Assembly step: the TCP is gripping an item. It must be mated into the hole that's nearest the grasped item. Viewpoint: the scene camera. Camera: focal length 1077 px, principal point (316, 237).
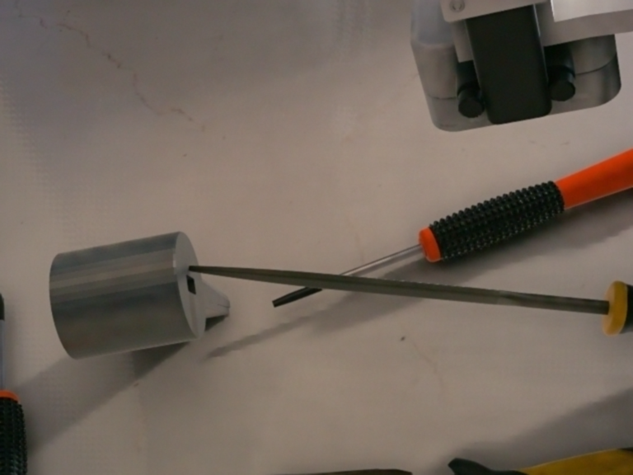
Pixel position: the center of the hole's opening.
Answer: (191, 284)
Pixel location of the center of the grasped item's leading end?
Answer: (188, 268)
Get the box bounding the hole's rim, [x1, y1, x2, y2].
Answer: [185, 274, 196, 295]
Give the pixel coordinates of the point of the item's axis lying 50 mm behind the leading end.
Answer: (367, 285)
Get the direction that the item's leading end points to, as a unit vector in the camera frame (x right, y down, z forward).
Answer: [-0.99, -0.09, 0.08]
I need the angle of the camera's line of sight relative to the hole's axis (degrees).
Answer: 77 degrees
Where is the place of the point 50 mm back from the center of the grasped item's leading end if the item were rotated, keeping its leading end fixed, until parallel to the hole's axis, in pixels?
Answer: (365, 236)
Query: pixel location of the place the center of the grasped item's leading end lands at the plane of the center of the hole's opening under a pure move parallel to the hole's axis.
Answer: (187, 268)
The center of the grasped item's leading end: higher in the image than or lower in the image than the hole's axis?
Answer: higher
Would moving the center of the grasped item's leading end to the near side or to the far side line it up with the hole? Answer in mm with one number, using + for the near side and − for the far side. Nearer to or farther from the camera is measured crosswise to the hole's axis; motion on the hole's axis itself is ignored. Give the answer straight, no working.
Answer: -1
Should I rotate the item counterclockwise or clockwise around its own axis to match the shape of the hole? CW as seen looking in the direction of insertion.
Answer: counterclockwise
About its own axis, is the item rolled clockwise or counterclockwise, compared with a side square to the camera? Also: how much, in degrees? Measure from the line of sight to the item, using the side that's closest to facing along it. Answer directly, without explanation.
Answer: clockwise, 20 degrees
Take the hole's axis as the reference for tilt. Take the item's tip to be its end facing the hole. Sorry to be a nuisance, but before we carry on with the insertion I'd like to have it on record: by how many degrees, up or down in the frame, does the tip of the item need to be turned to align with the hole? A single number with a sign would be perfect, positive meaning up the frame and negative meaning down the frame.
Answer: -15°
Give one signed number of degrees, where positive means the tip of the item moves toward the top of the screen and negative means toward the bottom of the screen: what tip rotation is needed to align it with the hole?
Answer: -15
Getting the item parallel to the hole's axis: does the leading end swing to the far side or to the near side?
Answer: far side
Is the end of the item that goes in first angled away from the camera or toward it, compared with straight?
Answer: toward
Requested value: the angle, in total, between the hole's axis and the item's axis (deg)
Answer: 15 degrees
